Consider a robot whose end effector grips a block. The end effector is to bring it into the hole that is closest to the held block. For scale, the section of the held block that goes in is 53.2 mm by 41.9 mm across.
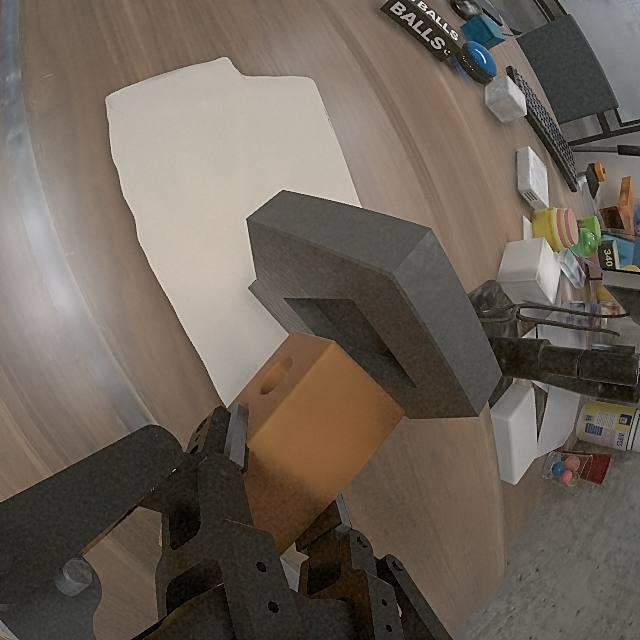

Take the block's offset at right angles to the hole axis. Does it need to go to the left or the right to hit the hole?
left
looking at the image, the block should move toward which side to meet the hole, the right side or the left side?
the left side
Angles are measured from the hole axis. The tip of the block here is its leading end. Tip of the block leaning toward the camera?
Yes
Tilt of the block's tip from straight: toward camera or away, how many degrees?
Toward, 5.4°
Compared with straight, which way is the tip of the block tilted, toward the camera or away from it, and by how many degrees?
Toward the camera, 5.4°
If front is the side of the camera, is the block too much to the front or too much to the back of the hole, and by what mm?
Too much to the back, 11 mm.
